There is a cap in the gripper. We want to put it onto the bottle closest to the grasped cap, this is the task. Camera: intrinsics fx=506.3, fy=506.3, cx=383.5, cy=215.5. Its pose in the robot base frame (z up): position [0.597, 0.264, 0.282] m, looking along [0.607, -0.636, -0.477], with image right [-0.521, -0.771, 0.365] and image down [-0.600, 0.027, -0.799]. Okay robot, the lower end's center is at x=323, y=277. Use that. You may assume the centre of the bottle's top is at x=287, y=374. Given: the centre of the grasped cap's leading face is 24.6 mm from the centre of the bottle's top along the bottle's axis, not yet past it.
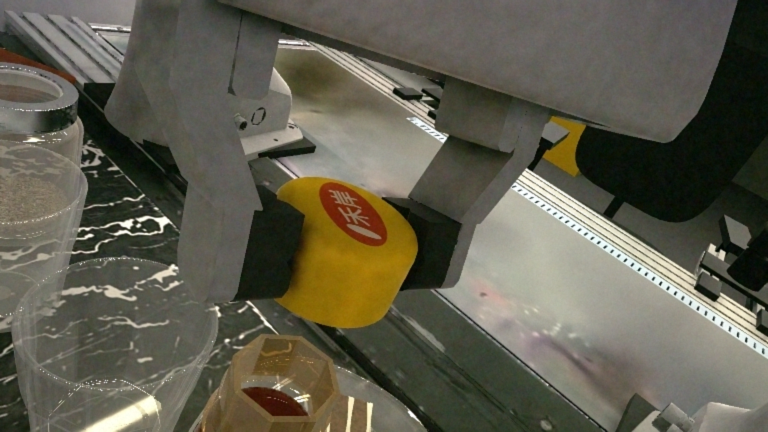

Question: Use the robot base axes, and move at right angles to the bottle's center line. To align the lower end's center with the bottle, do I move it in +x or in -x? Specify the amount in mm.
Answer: -x, 5.3 mm

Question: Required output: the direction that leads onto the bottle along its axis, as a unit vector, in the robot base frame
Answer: [0.00, 0.00, -1.00]

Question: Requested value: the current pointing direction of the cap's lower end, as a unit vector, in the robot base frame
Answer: [-0.04, 0.06, -1.00]

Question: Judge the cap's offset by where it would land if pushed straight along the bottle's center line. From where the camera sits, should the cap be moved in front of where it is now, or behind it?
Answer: in front

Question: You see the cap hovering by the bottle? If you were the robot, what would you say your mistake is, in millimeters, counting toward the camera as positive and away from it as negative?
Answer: -6.2 mm

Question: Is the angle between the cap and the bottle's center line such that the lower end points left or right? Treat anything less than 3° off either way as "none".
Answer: none

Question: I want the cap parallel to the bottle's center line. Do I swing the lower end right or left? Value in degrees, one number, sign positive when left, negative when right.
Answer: -1

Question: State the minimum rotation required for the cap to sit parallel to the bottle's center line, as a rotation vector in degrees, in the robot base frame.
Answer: [-4, -2, 0]

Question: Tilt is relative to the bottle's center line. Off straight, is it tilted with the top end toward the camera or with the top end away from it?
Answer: Top away

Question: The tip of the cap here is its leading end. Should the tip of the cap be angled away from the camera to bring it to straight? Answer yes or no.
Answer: yes

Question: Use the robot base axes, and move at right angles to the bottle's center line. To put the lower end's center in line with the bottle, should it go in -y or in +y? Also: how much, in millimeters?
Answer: +y, 3.5 mm
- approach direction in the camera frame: [-0.37, 0.80, 0.48]
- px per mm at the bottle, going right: 4.4
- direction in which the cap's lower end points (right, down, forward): [-0.39, 0.82, 0.41]
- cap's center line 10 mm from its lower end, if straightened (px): x=338, y=241
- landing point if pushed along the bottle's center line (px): x=291, y=353
